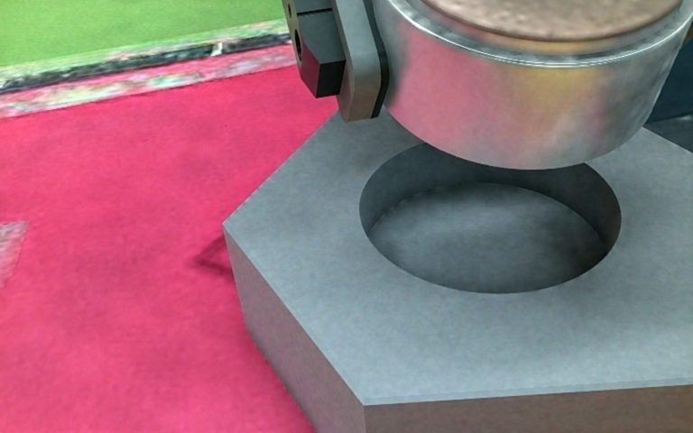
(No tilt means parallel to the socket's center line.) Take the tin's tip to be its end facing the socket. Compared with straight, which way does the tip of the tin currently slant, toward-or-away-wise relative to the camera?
Away from the camera
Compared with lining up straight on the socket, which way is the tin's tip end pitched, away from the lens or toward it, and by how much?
Away from the lens, 12°
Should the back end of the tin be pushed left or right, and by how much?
Left, 6°
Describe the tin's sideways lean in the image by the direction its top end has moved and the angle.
Right, 6°
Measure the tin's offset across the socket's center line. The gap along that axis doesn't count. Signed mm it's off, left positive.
-3 mm
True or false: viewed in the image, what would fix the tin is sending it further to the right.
False
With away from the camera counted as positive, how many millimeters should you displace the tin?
4 mm
